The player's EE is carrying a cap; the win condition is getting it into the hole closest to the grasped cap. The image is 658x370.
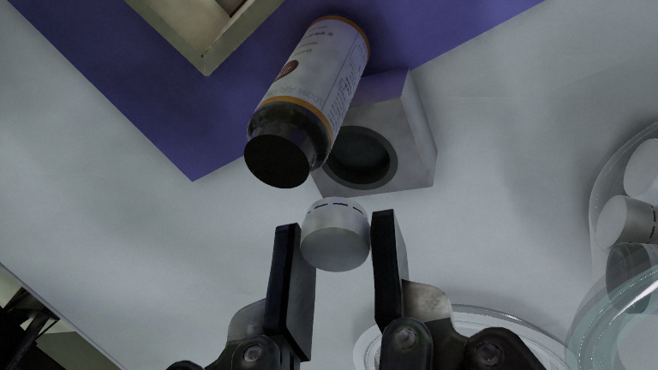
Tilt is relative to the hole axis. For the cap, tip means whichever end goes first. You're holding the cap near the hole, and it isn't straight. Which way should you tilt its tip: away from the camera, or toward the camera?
toward
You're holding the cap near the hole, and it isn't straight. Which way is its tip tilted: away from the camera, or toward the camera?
away
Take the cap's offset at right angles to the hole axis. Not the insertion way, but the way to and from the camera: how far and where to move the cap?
3 mm farther from the camera
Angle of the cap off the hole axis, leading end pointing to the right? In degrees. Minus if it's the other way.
-10
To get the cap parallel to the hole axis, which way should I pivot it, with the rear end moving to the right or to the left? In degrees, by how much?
left, 10°
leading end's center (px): (336, 219)
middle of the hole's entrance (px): (357, 159)
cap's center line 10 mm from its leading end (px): (335, 242)
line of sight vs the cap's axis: 46°
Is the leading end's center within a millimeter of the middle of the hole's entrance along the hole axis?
no
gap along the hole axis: 35 mm
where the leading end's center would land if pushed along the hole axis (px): (358, 154)
